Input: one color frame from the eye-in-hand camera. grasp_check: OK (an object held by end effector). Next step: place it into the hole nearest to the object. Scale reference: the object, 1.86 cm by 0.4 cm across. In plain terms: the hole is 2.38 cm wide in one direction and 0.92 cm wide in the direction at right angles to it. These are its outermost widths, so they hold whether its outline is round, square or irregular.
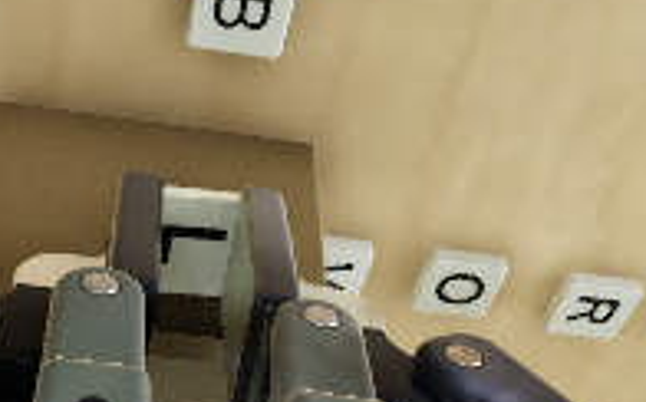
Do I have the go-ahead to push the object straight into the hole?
Not yet. Tilt the object's rear end 20° toward the viewer, pivoting on its leading end. Turn it 7° clockwise, as seen from its rear end. Move the object 4.7 mm to the right and 3.5 mm toward the viewer. Then push it straight in.
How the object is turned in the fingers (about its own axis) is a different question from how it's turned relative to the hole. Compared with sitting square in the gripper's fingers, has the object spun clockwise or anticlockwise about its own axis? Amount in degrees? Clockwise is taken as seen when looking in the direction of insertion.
8° anticlockwise
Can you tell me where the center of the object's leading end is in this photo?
(181, 289)
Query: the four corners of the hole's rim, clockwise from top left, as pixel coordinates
(136, 289), (268, 304), (269, 344), (133, 328)
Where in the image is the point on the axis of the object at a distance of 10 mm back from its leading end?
(190, 238)
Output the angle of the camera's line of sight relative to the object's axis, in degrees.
64
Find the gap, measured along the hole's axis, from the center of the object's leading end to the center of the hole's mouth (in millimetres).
1.9
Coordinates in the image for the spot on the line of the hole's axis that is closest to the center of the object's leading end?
(204, 309)
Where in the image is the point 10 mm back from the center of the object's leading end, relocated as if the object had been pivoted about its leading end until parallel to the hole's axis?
(189, 250)
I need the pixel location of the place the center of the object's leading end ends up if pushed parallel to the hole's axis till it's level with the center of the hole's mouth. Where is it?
(180, 296)
